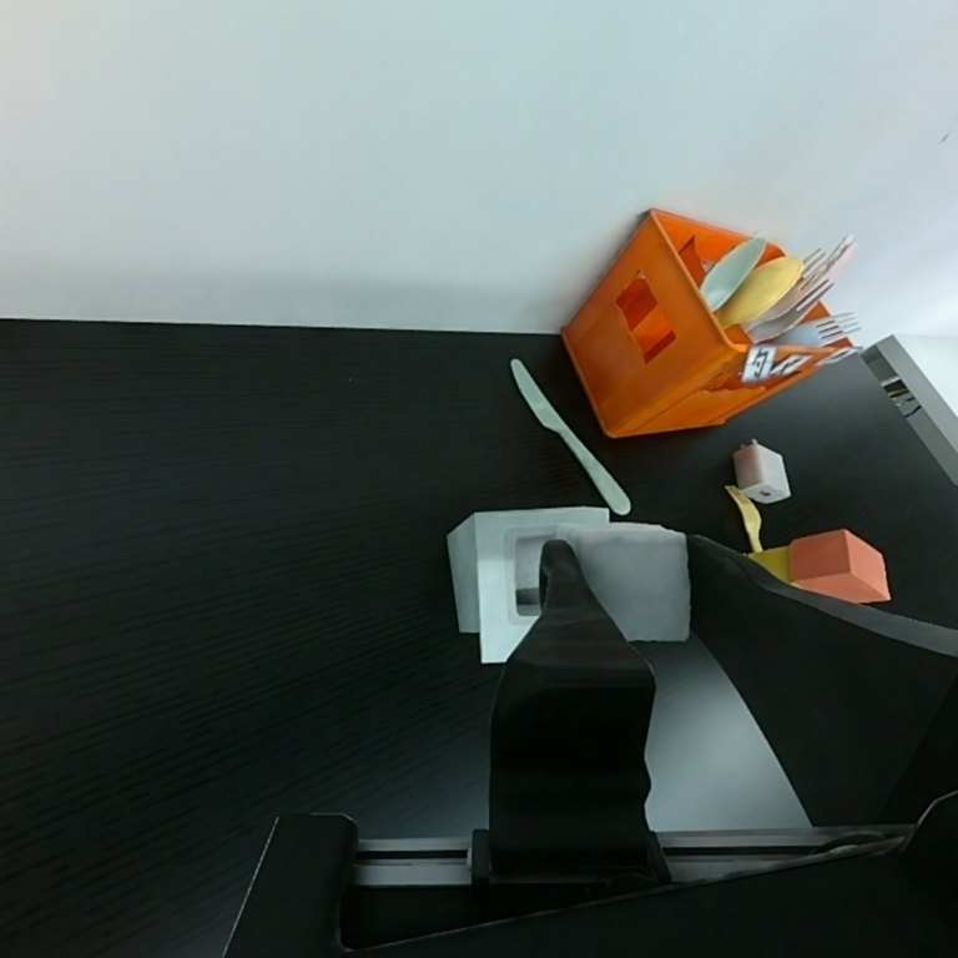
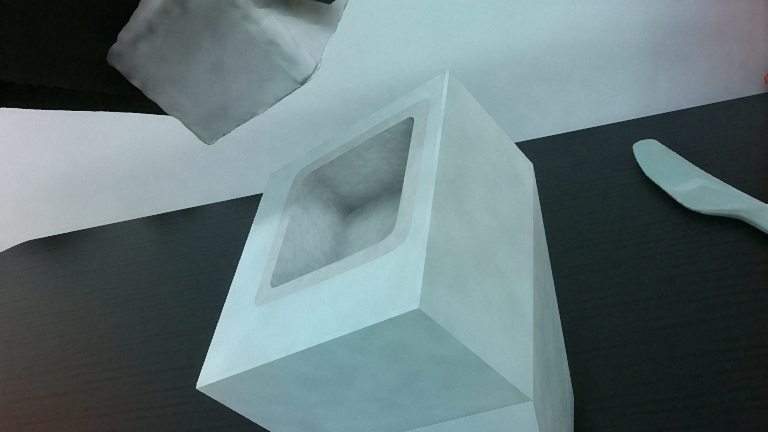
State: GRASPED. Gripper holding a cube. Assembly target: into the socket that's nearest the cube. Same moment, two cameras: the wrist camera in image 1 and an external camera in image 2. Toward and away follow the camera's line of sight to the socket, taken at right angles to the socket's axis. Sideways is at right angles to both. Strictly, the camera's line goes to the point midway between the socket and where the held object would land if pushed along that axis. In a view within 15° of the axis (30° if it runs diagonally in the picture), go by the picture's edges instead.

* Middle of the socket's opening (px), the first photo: (554, 574)
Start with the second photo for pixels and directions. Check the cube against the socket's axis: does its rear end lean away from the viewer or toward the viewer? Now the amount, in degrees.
1 degree away
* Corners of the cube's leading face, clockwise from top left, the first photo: (554, 522), (645, 523), (647, 613), (554, 612)
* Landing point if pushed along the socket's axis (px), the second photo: (383, 156)
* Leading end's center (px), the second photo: (287, 65)
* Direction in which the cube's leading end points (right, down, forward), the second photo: [0.65, 0.57, 0.49]
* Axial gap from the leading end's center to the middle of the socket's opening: 29.5 mm
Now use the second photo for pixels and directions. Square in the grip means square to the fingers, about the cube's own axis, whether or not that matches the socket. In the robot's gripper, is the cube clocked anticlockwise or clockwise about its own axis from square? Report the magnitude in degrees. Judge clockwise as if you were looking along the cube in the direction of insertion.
1 degree clockwise
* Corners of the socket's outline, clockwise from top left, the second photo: (302, 176), (415, 112), (394, 235), (266, 292)
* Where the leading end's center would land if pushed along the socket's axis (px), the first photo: (576, 554)
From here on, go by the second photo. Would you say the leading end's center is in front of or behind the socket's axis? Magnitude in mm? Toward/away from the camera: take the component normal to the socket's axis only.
0.1 mm in front
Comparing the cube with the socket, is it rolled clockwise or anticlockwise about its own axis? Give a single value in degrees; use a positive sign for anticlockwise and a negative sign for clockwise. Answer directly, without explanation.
-3
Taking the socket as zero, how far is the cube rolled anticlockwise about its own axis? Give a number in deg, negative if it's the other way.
-3
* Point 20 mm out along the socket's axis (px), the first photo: (566, 585)
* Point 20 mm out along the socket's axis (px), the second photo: (276, 145)
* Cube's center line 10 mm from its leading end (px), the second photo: (249, 30)
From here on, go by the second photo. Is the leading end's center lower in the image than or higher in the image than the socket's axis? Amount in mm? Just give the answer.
13.4 mm higher
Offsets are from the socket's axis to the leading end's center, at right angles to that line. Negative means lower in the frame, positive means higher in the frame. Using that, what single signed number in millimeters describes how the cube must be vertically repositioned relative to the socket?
-13.4 mm
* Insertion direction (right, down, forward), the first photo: [-0.01, 0.06, 1.00]
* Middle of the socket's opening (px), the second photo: (342, 201)
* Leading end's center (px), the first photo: (599, 567)
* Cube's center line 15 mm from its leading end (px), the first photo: (615, 576)
